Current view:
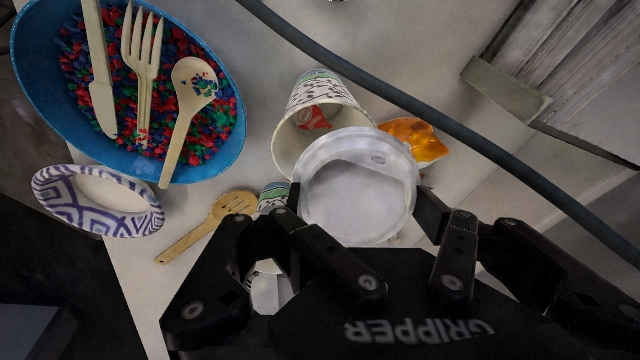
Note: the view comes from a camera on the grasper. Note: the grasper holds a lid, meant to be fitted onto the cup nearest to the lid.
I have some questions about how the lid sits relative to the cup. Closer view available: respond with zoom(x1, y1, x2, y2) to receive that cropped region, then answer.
zoom(210, 50, 480, 320)
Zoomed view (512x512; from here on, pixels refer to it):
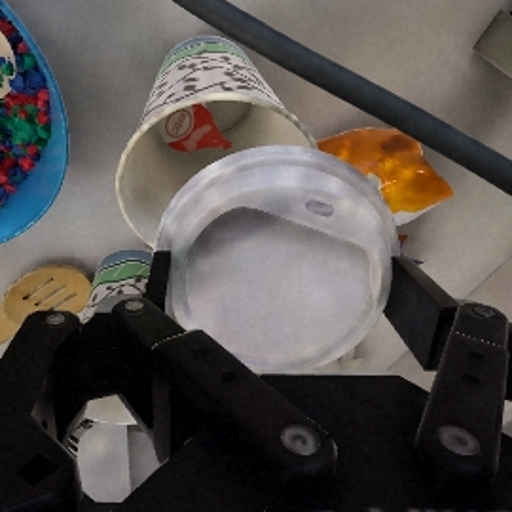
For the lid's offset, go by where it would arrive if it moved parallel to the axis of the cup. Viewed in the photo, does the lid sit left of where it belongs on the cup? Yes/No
No
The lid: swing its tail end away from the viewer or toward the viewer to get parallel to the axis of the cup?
away
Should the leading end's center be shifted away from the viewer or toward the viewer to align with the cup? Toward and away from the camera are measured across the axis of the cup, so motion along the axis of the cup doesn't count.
toward
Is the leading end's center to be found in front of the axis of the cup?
no
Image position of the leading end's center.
x=274, y=266
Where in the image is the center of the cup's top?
x=220, y=193
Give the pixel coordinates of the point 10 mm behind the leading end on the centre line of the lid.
x=276, y=279
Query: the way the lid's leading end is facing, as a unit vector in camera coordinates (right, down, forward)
[0.03, -0.42, 0.91]
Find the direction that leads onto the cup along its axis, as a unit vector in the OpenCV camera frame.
[-0.06, -0.68, 0.73]
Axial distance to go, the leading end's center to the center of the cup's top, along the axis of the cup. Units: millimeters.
40.0 mm
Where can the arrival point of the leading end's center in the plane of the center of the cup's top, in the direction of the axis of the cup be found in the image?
x=259, y=202
